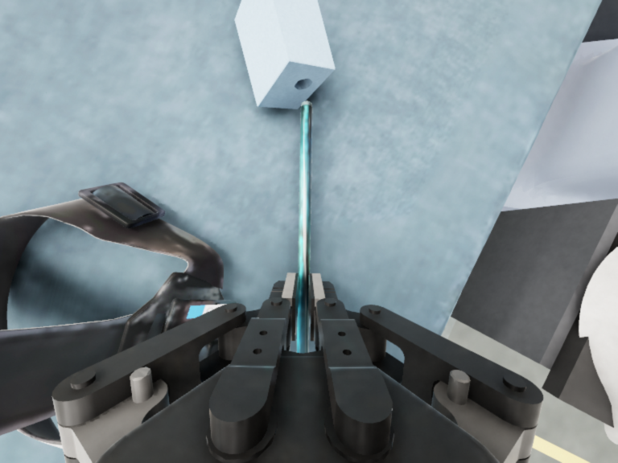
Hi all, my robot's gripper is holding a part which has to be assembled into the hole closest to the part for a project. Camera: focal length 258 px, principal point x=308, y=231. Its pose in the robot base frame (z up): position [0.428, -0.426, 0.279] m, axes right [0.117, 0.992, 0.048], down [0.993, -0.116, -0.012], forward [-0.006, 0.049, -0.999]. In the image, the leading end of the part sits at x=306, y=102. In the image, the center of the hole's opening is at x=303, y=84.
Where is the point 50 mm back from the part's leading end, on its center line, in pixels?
x=305, y=183
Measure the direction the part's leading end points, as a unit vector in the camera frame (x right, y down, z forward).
[0.02, -1.00, 0.01]
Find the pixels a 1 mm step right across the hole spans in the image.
1.7
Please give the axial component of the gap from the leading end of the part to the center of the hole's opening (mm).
8.5 mm
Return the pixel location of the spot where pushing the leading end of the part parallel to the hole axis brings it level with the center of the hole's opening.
x=303, y=89
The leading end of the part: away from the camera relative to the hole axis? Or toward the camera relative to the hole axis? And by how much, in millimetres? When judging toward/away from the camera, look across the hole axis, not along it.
away, 5.6 mm
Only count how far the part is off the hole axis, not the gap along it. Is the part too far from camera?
Yes
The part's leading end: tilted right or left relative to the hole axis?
right
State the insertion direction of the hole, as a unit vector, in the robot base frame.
[-0.99, -0.14, 0.00]
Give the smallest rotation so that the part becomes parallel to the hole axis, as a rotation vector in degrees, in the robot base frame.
[0, 0, 16]
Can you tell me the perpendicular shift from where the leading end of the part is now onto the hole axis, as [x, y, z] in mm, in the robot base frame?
[0.0, 0.0, 5.7]
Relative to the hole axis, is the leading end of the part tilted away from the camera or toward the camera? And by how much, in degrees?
away, 3 degrees
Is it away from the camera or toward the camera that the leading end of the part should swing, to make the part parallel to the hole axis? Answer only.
toward
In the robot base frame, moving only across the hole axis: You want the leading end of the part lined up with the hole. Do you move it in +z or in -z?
+z
